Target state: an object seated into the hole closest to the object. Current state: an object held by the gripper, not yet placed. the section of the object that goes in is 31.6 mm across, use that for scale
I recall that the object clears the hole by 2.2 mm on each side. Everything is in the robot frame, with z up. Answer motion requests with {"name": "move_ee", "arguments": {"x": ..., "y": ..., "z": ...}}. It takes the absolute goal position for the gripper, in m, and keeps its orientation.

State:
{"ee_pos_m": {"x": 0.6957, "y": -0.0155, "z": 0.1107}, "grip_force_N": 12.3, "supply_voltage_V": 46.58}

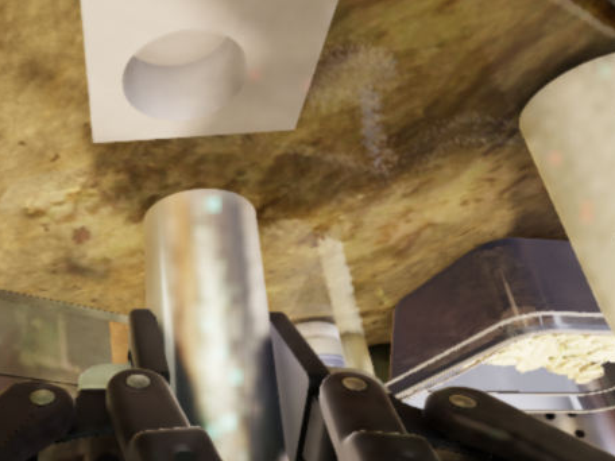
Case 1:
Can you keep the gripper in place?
{"name": "move_ee", "arguments": {"x": 0.6957, "y": -0.0155, "z": 0.1107}}

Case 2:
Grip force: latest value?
12.3 N

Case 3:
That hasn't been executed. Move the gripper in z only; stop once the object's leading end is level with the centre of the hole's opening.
{"name": "move_ee", "arguments": {"x": 0.6957, "y": -0.0155, "z": 0.0747}}
